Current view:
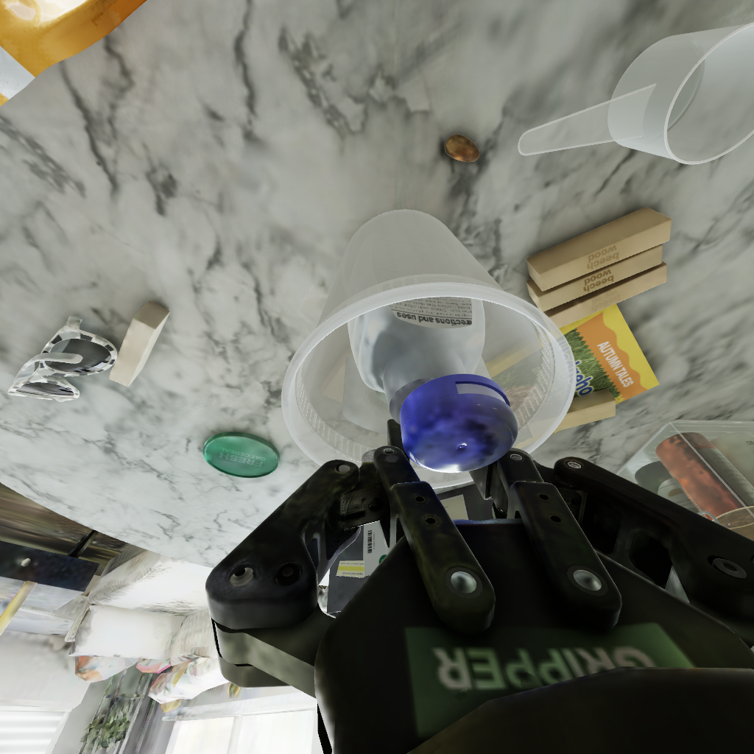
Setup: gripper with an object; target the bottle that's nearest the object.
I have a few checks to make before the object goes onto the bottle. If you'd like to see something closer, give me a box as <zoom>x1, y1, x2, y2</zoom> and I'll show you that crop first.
<zoom>350, 300, 580, 530</zoom>
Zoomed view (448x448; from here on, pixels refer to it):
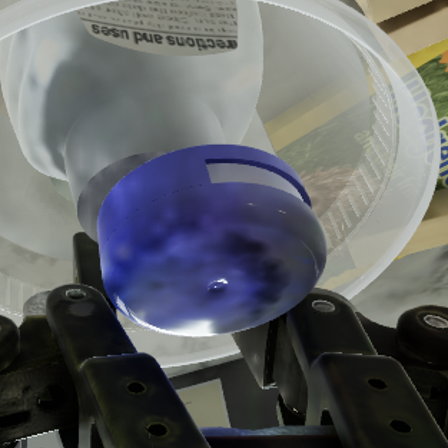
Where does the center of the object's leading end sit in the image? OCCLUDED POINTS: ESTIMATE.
[199, 219]
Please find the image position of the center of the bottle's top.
[153, 207]
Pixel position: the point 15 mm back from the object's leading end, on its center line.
[216, 283]
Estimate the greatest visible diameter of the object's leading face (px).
212 px
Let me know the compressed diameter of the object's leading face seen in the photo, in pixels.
133 px
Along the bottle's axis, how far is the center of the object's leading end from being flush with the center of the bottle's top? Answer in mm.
3.4 mm
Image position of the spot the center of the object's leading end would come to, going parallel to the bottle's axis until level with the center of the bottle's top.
[196, 206]
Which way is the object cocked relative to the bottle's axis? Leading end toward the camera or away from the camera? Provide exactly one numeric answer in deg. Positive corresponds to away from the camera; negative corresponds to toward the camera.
-1
